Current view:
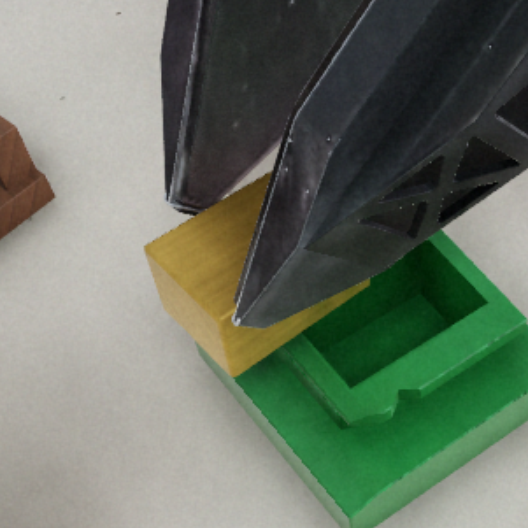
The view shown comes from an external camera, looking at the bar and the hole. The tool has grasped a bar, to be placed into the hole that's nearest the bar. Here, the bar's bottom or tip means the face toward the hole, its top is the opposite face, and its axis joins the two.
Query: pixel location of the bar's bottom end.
(270, 297)

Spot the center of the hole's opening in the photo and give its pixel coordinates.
(388, 307)

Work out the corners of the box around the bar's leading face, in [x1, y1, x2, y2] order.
[161, 220, 373, 381]

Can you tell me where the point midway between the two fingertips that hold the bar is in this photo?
(229, 270)

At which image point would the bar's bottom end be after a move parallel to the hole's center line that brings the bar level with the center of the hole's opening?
(276, 328)

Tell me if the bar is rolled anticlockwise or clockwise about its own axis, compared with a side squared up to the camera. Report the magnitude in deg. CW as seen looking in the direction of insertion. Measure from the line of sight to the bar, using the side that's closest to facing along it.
Anticlockwise, 32.2°

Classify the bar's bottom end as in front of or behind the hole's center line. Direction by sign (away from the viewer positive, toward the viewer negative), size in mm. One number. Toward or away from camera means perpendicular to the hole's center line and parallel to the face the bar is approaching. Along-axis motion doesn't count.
-2.5

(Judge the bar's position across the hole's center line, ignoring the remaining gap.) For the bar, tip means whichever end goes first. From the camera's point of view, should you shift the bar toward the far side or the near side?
The far side

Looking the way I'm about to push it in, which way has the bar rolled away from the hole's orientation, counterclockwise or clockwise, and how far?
Counterclockwise, 5.3°.

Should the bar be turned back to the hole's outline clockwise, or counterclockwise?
clockwise

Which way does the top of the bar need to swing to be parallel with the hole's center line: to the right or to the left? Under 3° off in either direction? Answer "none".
none

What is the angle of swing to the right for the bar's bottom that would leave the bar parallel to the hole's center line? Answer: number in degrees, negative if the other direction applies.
+1.6
